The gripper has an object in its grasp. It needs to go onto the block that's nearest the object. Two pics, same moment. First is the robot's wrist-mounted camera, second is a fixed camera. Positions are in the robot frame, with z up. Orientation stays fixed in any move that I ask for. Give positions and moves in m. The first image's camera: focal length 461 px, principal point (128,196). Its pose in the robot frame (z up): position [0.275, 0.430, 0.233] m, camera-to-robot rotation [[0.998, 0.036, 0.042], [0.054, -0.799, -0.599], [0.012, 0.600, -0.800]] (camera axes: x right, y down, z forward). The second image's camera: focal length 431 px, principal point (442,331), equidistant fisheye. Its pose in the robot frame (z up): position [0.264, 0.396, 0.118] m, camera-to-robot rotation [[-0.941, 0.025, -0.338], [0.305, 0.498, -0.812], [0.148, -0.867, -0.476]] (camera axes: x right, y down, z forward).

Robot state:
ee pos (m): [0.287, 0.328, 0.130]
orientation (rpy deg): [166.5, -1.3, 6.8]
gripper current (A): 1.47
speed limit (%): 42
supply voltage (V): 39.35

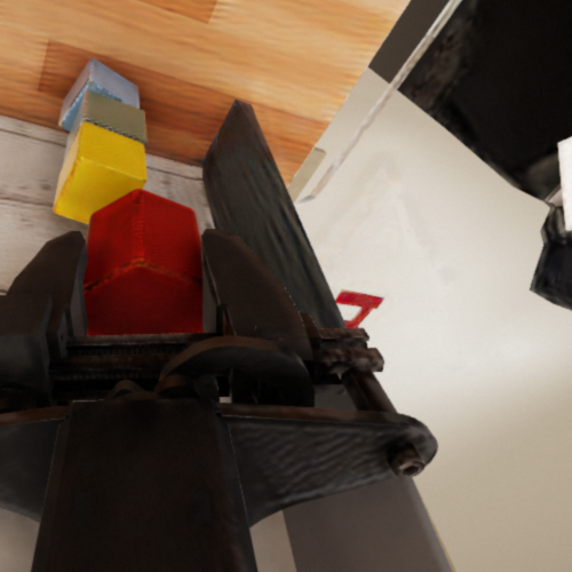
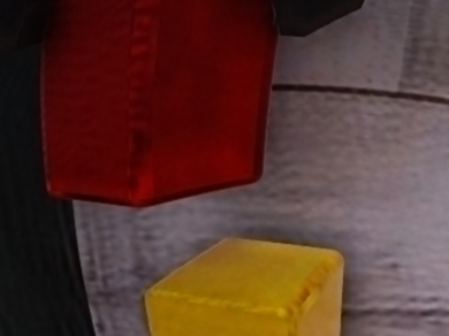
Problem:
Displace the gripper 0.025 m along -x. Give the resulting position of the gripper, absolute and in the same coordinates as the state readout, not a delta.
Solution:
[0.262, 0.328, 0.130]
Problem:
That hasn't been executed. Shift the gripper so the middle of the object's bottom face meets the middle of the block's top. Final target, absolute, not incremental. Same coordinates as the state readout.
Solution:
[0.270, 0.332, 0.113]
